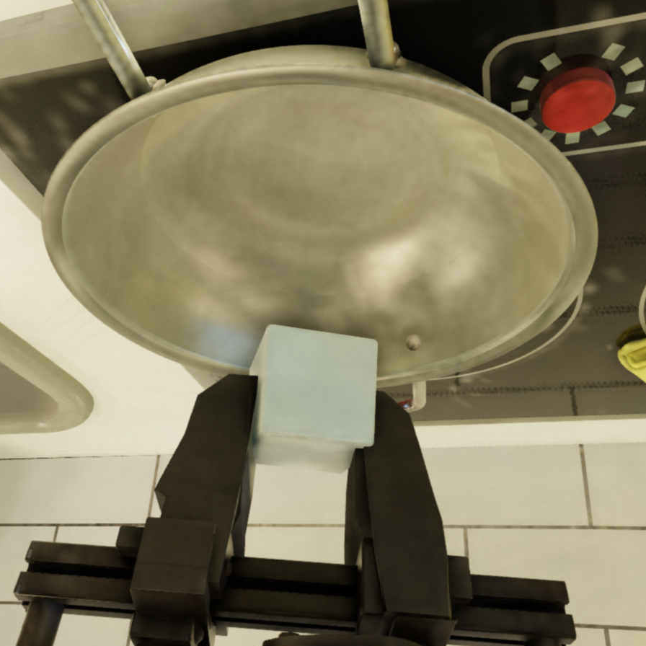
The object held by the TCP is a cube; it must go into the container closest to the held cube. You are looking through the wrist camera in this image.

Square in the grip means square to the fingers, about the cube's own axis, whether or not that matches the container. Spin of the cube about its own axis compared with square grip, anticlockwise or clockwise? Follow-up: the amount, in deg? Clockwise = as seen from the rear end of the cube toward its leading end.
clockwise, 12 deg
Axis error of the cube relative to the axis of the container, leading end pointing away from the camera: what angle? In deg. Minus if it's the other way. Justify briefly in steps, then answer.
Leading end at (311, 353)
20 mm back along its center line: (306, 439)
If it were straight, that would be at (306, 438)
The difference has a component of 1.1 px further from the camera
At about 1.58 px/mm, that's 1.1 / 1.58 = 0.7 mm
Its rear end leans asin(0.7 / 20) = 2° that way, so its leading end points nearer to the camera
So: -2
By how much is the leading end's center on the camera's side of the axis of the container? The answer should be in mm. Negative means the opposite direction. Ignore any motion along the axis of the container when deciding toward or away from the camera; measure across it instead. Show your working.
Leading end at (311, 353), container at (314, 282)
Gap along the axis ≈ 1.4 mm
Pushed straight in, it lands at (311, 348)
Its miss has a component of 65.2 px further from the camera
Scale that way ≈ 2.39 px/mm
Offset = 65.2 / 2.39 = 27.3 mm
So: -27.3
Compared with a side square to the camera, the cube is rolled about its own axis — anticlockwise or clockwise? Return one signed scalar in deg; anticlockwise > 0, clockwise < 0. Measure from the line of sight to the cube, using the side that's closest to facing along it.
-12
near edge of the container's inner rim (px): (325, 87)
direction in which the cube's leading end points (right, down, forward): [0.07, -0.90, 0.43]
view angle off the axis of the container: 57 deg
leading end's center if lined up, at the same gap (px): (313, 289)
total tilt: 2 deg
